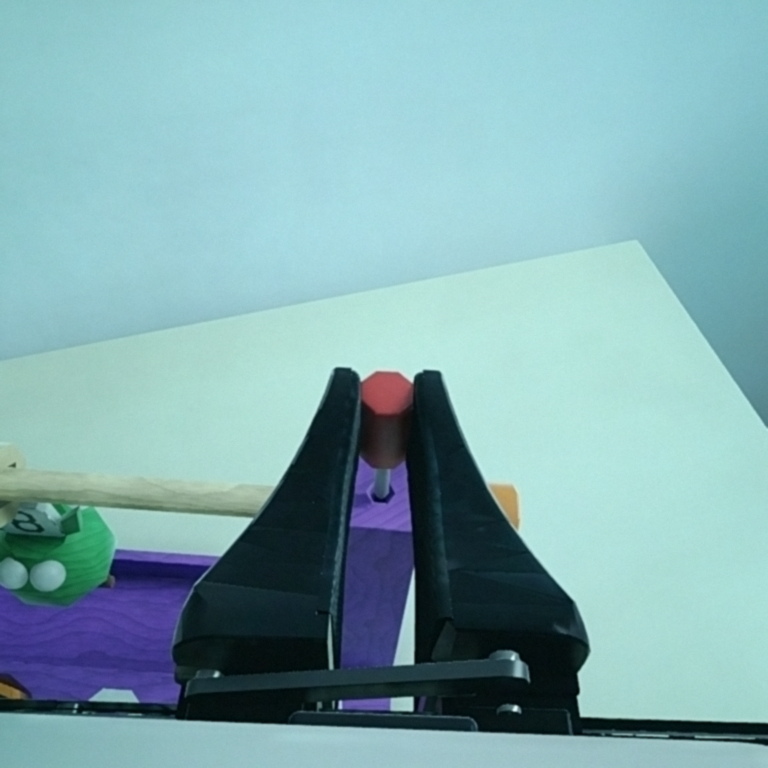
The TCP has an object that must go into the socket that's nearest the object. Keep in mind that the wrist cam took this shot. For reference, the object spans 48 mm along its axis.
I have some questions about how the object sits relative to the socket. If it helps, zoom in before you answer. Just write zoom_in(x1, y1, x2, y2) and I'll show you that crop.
zoom_in(330, 410, 440, 520)
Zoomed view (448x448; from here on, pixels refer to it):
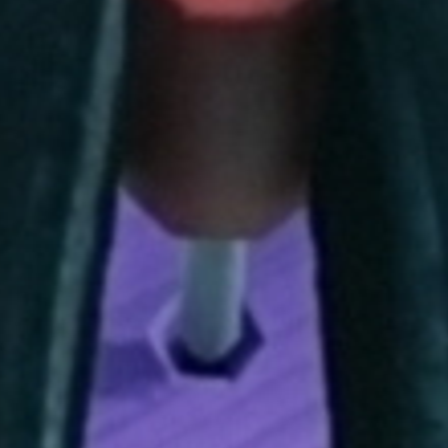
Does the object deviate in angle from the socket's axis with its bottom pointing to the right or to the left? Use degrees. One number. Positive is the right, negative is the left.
1
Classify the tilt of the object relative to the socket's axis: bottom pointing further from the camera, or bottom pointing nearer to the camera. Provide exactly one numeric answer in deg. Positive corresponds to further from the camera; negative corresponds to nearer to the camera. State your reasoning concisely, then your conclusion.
Bottom at [207, 348]
30 mm back along its center line: [222, 103]
If it were straight, that would be at [225, 129]
The difference has a component of 26.2 px further from the camera
At about 14.45 px/mm, that's 26.2 / 14.45 = 1.8 mm
Its upper end leans asin(1.8 / 30) = 3° that way, so its bottom points nearer to the camera
Answer: -3
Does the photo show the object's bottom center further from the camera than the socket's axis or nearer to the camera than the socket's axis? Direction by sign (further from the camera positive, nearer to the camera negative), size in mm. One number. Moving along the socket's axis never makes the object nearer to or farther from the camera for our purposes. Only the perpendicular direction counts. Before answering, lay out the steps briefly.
Bottom at [207, 348], socket at [204, 335]
Gap along the axis ≈ 1.7 mm
Pushed straight in, it lands at [207, 359]
Its miss has a component of 23.3 px nearer to the camera
Scale that way ≈ 13.22 px/mm
Offset = 23.3 / 13.22 = 1.8 mm
Answer: -1.8
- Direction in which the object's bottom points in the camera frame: [-0.03, 0.62, 0.79]
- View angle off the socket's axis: 26°
